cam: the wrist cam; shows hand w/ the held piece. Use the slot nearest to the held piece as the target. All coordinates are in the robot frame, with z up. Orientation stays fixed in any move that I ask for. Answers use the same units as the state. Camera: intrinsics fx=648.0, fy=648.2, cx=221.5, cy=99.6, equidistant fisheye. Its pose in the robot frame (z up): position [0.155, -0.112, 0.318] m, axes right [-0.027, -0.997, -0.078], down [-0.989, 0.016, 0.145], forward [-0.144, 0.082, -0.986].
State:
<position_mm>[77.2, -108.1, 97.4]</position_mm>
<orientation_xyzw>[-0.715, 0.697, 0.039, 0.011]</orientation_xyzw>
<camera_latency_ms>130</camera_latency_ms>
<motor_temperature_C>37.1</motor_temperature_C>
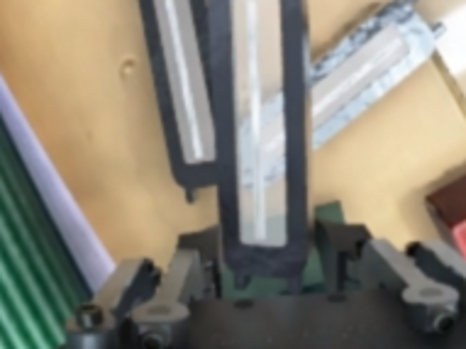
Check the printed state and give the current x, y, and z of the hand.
[77.2, -108.1, 97.4]
